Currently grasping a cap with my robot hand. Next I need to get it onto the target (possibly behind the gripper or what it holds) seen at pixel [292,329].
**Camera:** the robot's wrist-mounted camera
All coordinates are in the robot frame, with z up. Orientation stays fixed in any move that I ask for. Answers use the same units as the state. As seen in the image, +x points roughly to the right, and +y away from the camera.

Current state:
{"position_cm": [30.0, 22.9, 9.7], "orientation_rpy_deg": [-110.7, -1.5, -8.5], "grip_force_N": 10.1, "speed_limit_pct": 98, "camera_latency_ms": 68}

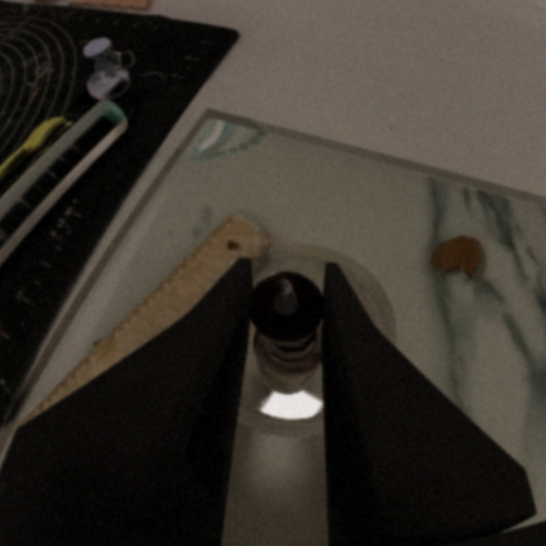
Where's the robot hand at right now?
[30.0, 22.9, 9.7]
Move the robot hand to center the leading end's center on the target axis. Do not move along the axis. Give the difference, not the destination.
[0.1, -0.4, 0.0]
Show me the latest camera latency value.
68 ms
